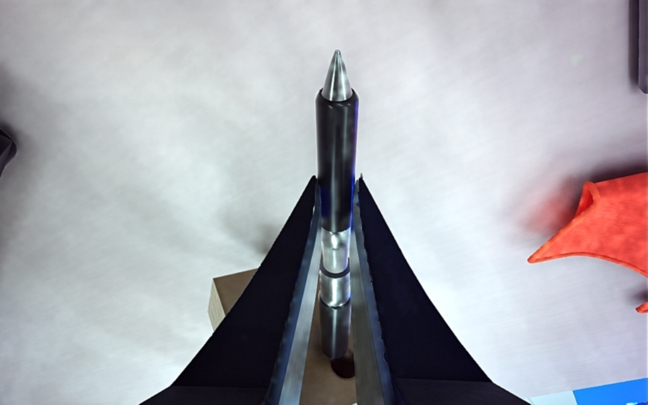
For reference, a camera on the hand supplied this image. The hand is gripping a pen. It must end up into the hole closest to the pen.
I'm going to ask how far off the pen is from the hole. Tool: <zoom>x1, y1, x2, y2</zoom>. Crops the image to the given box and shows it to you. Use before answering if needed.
<zoom>270, 270, 390, 390</zoom>
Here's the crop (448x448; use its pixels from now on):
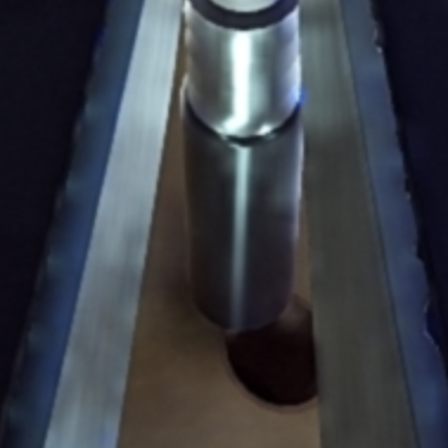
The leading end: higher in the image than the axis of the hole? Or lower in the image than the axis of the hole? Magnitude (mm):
Higher, 6.2 mm
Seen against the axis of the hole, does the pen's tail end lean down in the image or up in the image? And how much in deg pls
Up, 1 degree
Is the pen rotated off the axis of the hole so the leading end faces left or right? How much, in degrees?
Right, 16 degrees
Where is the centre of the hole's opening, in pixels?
(279, 349)
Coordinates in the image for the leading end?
(241, 284)
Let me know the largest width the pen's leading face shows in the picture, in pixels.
106 px
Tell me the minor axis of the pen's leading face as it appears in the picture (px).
99 px
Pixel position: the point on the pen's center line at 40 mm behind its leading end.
(243, 88)
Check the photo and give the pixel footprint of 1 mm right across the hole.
8.6
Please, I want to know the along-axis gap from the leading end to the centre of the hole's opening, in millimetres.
1.6 mm
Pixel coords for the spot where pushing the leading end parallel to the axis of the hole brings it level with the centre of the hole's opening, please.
(237, 291)
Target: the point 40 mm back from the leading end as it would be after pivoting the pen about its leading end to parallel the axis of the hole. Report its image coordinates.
(361, 100)
